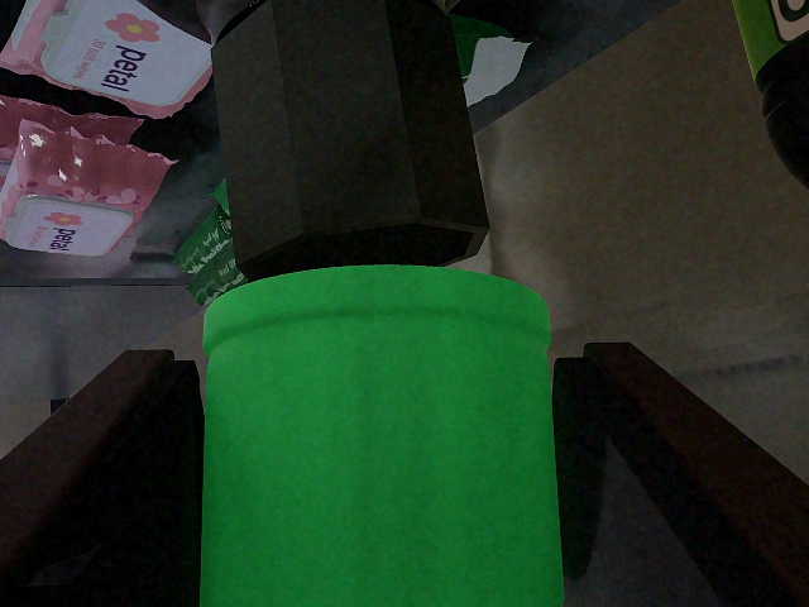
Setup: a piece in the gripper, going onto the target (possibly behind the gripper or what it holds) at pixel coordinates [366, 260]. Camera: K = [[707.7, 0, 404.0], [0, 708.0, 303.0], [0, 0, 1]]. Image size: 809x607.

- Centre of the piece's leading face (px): (378, 321)
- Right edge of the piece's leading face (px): (545, 316)
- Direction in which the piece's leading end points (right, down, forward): [-0.03, -0.96, 0.29]
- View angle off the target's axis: 76.3°
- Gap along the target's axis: 6.6 mm
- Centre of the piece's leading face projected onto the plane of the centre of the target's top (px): (367, 251)
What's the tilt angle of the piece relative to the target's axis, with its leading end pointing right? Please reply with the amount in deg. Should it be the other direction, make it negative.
+7.4
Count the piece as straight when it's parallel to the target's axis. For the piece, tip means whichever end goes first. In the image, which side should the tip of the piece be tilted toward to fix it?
Left
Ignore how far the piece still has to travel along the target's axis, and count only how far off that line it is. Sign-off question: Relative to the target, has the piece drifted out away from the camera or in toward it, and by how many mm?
In toward the camera, 3.5 mm
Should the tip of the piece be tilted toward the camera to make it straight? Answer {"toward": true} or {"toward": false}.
{"toward": true}
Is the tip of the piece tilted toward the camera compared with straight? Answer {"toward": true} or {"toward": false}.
{"toward": false}
